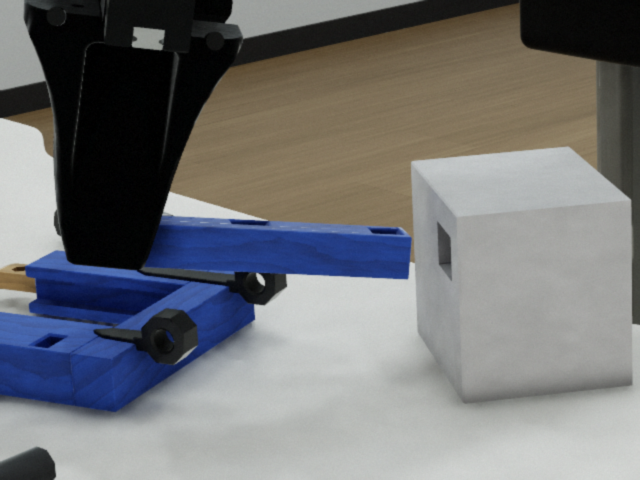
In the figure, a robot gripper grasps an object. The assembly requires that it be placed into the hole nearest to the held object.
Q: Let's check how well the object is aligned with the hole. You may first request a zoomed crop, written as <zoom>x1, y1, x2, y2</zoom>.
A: <zoom>220, 60, 560, 400</zoom>
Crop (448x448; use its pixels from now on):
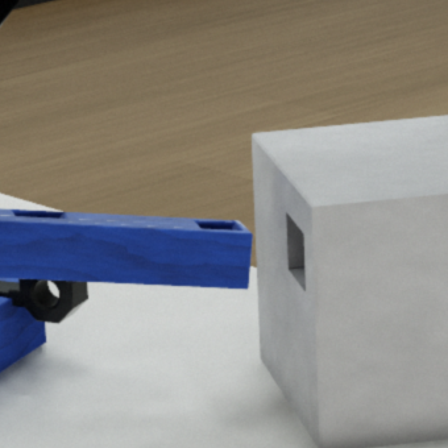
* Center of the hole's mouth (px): [295, 251]
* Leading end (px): [244, 254]
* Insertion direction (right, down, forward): [0.99, -0.10, 0.14]
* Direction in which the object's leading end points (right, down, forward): [0.99, 0.05, 0.14]
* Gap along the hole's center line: 11.2 mm
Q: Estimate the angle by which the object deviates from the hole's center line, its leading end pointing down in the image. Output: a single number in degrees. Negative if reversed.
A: 8
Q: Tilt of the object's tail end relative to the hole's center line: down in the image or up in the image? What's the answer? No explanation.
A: Up
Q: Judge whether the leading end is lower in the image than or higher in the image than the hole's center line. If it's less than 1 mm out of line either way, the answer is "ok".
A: ok
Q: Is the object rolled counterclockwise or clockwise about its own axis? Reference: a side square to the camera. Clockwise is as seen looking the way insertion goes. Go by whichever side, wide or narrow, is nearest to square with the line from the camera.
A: Clockwise
